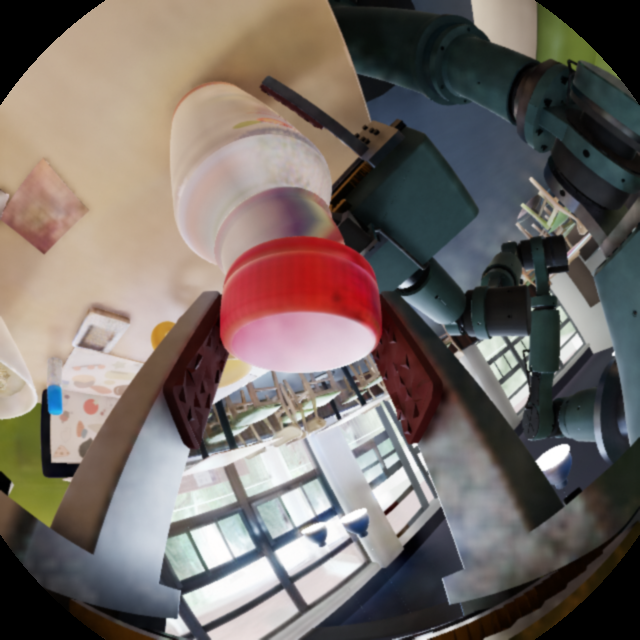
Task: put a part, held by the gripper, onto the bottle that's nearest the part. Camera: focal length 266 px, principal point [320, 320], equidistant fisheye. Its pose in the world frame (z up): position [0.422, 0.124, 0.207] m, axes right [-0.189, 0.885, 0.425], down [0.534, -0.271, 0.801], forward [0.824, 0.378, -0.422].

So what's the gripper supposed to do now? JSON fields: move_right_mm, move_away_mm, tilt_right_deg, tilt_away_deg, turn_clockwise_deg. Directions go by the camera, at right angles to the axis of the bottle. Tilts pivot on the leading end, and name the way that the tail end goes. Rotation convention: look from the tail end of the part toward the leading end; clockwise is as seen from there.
{"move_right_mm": 0.4, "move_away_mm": 0.2, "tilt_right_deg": 21, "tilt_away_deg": 7, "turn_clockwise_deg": 0}

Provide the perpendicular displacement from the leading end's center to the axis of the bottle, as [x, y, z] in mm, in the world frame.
[0.1, 0.4, 0.0]

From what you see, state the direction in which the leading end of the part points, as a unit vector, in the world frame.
[-0.04, 0.38, -0.93]

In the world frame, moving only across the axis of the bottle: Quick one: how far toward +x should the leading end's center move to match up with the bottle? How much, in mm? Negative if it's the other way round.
0.1

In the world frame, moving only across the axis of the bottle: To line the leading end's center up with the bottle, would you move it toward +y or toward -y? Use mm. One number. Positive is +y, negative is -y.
0.4

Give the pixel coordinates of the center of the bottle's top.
[290, 269]

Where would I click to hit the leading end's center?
[300, 291]

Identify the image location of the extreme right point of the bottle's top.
[345, 242]

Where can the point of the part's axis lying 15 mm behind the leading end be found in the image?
[301, 341]

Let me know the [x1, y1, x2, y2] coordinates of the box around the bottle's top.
[229, 219, 345, 307]

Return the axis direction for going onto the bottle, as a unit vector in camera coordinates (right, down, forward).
[-0.42, -0.80, 0.42]

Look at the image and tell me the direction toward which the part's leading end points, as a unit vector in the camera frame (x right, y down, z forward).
[-0.05, -0.87, 0.50]

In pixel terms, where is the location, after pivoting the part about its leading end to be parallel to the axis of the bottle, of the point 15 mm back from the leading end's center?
[324, 336]

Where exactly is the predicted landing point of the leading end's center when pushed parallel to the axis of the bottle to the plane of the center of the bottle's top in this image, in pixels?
[289, 269]
